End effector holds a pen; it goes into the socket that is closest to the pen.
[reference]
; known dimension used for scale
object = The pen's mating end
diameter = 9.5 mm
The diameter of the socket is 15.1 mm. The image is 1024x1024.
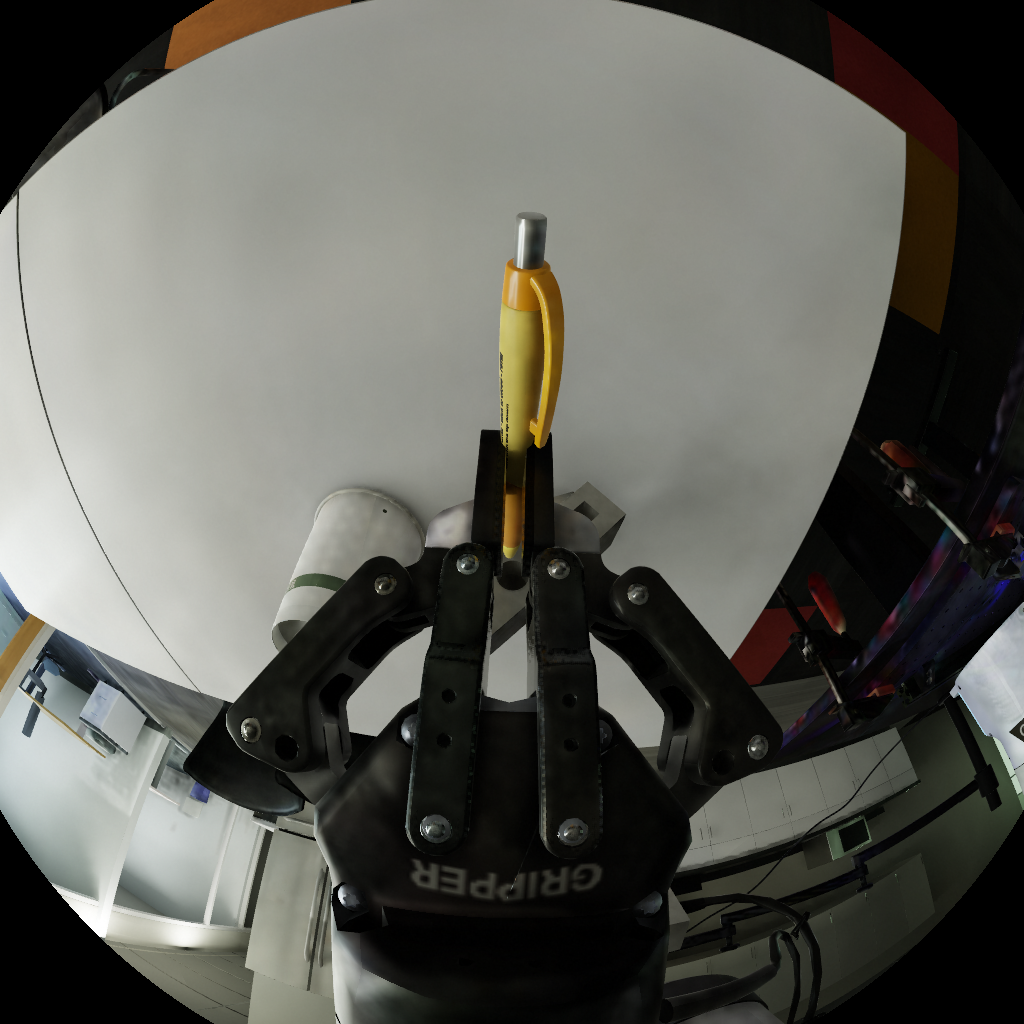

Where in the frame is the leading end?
[509, 554]
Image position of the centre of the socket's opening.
[512, 575]
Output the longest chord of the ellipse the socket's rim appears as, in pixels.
33
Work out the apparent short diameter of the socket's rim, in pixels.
30
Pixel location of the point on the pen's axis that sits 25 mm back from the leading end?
[511, 526]
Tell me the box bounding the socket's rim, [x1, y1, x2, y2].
[496, 560, 528, 590]
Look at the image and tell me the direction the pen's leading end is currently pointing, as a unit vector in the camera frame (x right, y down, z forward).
[-0.03, 0.52, 0.85]
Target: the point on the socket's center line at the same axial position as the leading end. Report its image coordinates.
[513, 563]
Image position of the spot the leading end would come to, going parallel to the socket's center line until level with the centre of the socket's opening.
[509, 566]
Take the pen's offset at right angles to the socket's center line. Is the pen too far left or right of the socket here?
left
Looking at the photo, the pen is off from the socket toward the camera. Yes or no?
No
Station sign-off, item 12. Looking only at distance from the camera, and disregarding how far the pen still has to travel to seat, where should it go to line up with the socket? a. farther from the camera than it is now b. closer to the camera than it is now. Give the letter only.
b
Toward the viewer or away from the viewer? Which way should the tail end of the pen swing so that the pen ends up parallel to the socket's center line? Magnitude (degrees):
0°
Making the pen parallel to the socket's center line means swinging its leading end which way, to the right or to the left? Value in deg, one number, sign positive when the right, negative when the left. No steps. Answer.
1
